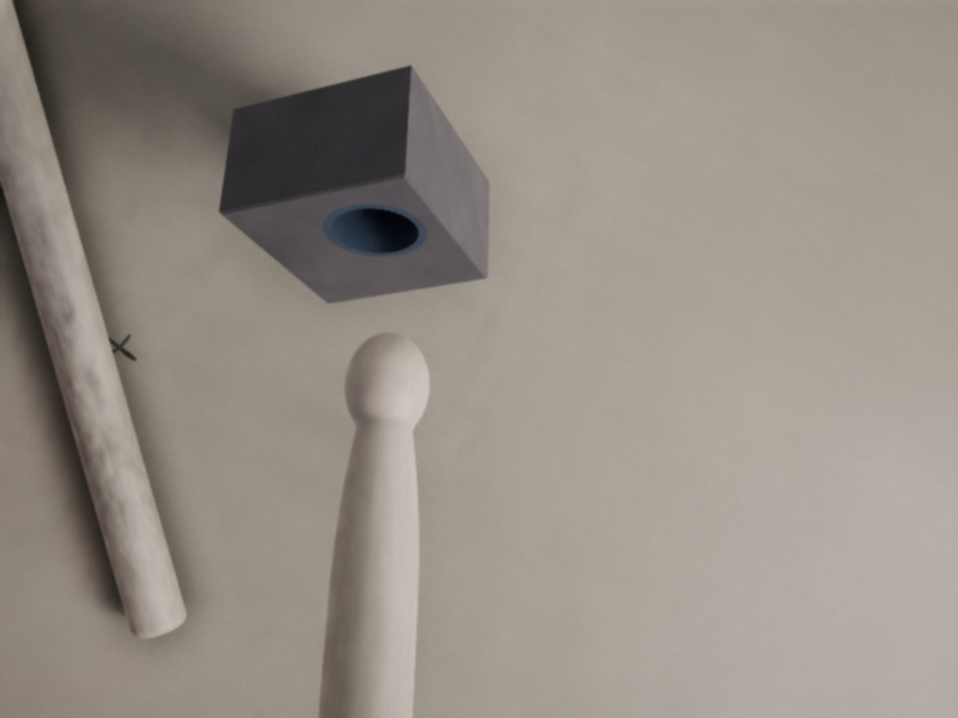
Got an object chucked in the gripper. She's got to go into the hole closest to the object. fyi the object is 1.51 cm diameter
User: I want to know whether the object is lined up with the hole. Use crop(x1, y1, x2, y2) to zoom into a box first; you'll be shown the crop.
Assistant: crop(250, 10, 770, 530)
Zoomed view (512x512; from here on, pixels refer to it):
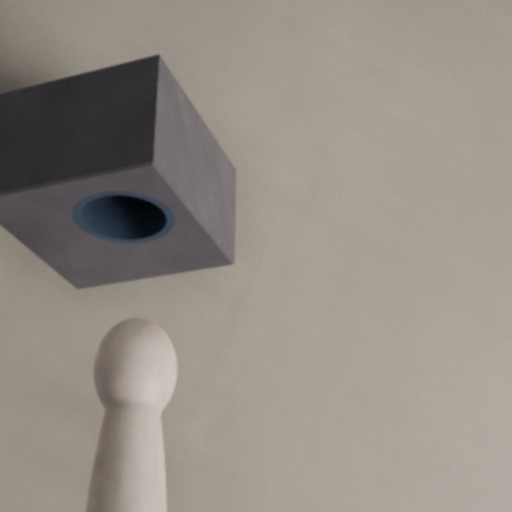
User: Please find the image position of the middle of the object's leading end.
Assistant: [138, 320]
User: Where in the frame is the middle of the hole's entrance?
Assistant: [123, 218]
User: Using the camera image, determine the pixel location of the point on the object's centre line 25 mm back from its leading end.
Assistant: [130, 451]
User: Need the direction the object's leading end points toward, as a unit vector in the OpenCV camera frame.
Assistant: [0.03, -0.93, 0.37]
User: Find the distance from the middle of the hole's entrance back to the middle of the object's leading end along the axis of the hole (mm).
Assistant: 23 mm
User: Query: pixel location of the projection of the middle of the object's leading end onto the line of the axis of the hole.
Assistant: [116, 325]
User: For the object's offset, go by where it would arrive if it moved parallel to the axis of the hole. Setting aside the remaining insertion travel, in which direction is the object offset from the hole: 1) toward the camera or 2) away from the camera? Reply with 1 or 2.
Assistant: 1
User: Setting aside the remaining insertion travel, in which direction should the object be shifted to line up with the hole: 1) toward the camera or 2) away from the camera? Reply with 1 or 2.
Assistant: 2
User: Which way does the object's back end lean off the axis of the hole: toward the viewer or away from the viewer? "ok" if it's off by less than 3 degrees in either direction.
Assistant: ok
